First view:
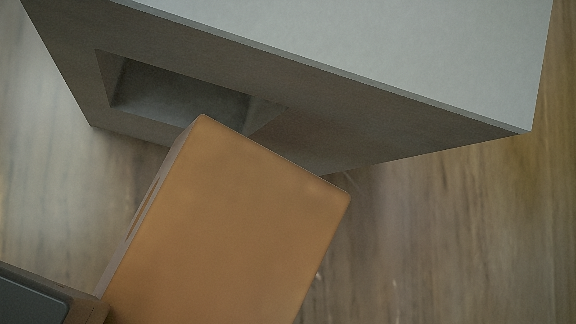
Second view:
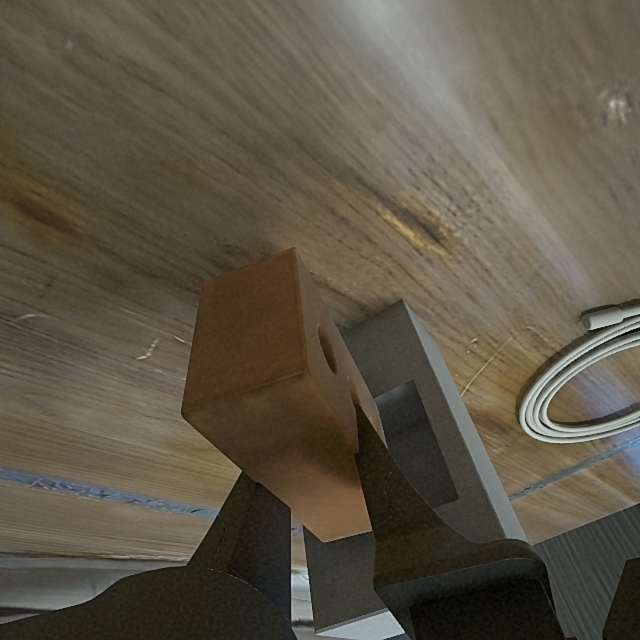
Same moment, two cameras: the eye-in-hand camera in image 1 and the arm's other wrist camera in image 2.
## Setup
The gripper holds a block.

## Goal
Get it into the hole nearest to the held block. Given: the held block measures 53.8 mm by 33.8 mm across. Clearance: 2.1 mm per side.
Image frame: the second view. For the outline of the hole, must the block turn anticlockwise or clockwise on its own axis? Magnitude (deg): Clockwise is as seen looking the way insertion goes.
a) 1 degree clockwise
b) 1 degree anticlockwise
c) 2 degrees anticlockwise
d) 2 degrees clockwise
c

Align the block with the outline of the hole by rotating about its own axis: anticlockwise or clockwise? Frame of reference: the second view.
anticlockwise

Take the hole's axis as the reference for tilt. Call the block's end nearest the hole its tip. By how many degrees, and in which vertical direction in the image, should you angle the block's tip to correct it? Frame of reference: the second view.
11° up

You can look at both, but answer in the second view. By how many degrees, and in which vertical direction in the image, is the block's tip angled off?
11° down

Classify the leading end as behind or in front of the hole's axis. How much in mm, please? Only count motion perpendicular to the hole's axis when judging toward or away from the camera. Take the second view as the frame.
behind, 7 mm

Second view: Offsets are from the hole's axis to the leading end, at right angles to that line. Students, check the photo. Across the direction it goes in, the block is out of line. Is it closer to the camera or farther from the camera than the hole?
Farther

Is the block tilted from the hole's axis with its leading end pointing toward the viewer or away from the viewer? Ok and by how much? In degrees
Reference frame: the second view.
away, 6 degrees

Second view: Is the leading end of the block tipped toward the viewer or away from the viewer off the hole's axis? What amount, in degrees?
away, 6 degrees

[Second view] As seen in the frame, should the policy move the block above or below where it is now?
Above

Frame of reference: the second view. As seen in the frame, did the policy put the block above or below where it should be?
Below
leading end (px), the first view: [250, 160]
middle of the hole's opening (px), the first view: [183, 107]
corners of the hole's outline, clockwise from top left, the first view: [93, 47], [290, 107], [238, 143], [110, 107]
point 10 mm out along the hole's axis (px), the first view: [173, 147]
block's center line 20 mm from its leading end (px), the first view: [212, 236]
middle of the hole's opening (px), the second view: [395, 449]
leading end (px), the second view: [353, 469]
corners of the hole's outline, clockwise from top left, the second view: [346, 412], [413, 378], [459, 498], [373, 531]
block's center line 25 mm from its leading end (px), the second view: [333, 442]
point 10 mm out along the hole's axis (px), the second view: [385, 441]
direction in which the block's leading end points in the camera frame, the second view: [0.36, 0.66, 0.66]
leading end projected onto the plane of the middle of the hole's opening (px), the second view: [362, 475]
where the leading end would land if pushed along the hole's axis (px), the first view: [259, 124]
